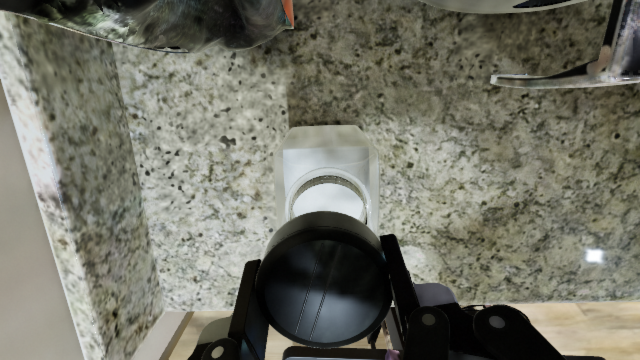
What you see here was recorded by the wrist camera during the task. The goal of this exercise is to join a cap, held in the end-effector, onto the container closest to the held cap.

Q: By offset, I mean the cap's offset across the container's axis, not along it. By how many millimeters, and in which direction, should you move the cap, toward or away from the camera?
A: 1 mm toward the camera

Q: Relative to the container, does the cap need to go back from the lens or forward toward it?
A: Forward toward the lens, 1 mm.

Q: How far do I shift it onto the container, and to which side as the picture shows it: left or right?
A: 3 mm to the right
